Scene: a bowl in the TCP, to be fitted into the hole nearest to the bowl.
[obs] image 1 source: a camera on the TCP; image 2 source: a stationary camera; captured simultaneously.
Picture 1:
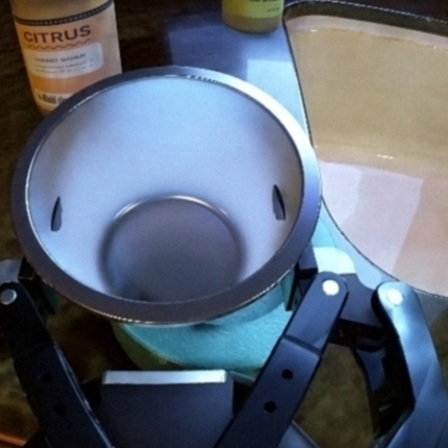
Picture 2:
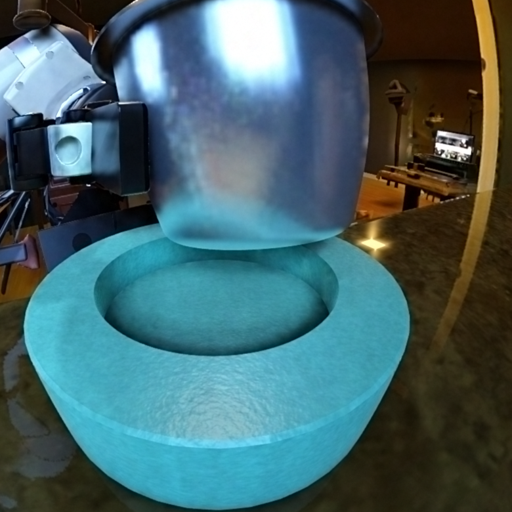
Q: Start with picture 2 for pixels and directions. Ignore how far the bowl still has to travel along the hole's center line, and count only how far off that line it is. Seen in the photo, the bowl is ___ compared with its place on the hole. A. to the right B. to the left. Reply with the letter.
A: A
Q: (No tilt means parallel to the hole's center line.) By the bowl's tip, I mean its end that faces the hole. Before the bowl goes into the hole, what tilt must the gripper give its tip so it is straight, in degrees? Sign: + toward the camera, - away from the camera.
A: -9°
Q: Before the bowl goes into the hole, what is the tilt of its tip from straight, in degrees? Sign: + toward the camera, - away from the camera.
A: +9°
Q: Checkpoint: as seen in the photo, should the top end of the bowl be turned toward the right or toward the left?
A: right
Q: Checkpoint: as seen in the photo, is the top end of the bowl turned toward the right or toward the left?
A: left
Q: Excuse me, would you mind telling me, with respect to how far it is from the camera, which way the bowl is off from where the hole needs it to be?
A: Too far from the camera
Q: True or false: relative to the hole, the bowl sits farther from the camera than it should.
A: True
